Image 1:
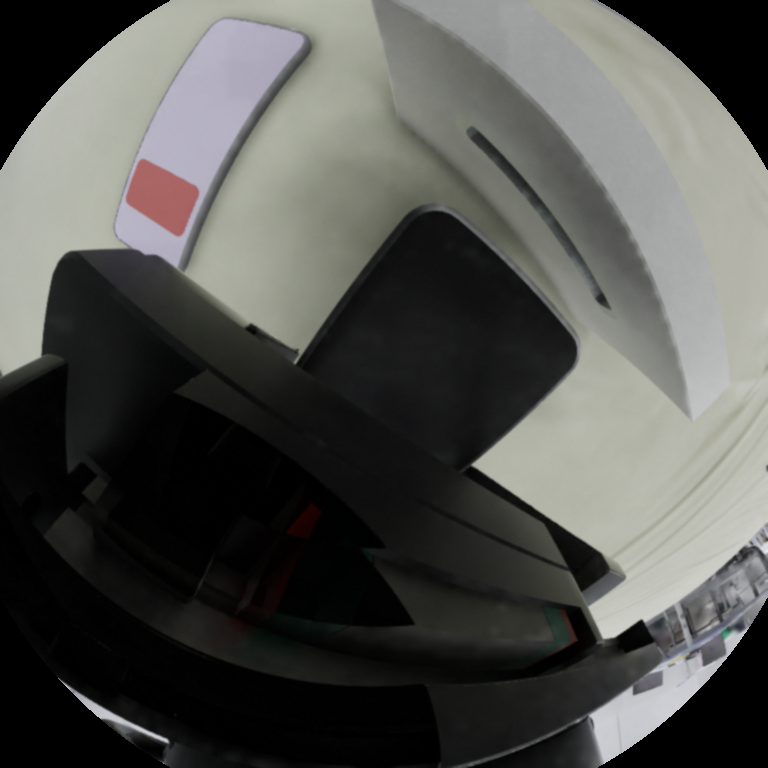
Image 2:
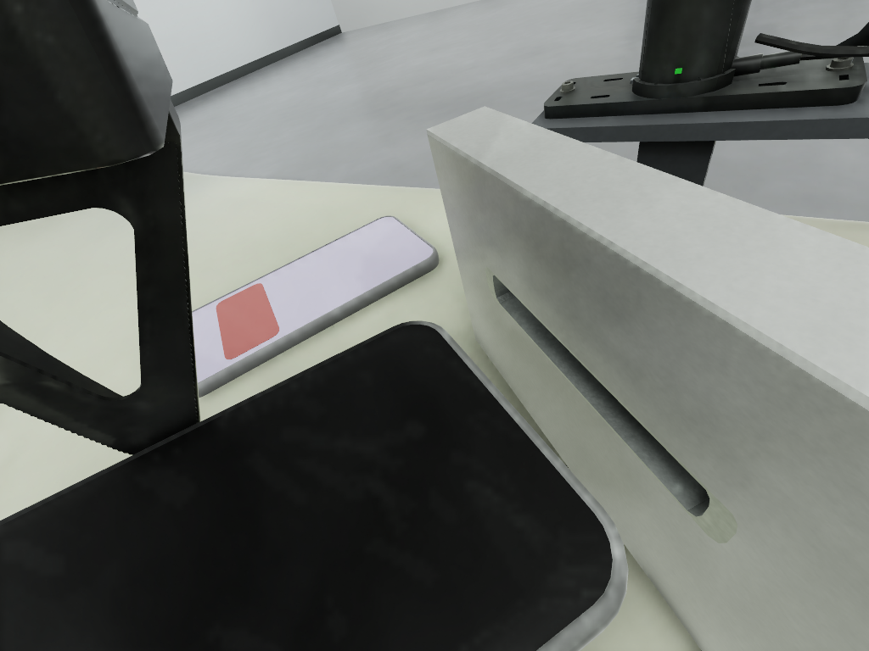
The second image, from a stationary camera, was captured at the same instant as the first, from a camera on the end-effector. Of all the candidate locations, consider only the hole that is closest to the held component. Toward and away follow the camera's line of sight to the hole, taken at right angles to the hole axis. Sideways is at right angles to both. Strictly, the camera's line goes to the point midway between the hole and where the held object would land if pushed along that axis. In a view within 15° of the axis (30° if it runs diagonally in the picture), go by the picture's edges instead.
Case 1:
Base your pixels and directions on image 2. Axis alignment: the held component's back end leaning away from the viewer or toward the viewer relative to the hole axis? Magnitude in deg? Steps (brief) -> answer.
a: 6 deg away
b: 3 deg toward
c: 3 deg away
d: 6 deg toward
If it were straight, the held component would be seen about 79° from end-on
It's seen about 73° from end-on
Its back end leans 79 - 73 = 6° toward the viewer, so its leading end points away from the viewer
Answer: d
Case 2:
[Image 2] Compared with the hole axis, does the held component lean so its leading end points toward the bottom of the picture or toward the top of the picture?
up
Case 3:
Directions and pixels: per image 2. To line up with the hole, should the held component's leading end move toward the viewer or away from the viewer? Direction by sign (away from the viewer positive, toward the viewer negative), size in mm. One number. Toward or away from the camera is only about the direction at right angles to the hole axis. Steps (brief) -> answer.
Image 2: leading end at [509, 408], hole at [568, 365]
Image 1: leading end at [523, 272], hole at [549, 219]
Let g be the gap along the axis, d the offset away from image 2's camera, and s the offset downward in image 2
s ≈ 2.7 mm
In image 2 it looks 15.6 mm out along the axis: 0.93 g + 0.37 d - 0.01 s = 15.6
In image 1 it looks 6.9 mm across the axis (down is positive): -0.72 d + 0.69 s = 6.9
Solving: g = 19.6 mm, d = -7.0 mm
Answer: 7.0
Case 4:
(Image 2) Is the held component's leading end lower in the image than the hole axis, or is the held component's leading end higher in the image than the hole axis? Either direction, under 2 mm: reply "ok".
lower
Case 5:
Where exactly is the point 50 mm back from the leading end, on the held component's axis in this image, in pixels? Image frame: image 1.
[420, 384]
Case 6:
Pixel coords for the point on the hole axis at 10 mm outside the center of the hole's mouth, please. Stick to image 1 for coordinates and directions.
[528, 238]
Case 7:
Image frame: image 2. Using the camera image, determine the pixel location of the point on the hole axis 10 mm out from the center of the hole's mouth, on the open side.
[533, 383]
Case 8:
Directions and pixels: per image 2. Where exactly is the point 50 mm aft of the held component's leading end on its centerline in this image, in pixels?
[294, 538]
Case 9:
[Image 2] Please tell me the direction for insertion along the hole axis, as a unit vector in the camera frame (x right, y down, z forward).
[0.90, -0.42, 0.12]
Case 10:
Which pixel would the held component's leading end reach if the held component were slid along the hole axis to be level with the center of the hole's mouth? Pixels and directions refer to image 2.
[585, 370]
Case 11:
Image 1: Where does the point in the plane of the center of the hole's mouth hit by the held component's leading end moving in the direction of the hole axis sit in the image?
[566, 235]
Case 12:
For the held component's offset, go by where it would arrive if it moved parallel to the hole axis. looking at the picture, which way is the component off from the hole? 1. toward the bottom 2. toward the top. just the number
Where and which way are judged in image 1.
1
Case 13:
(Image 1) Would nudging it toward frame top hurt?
No
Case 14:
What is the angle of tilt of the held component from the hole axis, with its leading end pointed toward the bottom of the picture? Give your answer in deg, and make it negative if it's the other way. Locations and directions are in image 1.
-7
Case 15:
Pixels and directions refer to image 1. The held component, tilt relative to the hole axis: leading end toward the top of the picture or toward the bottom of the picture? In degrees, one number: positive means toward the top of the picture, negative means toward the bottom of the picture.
7
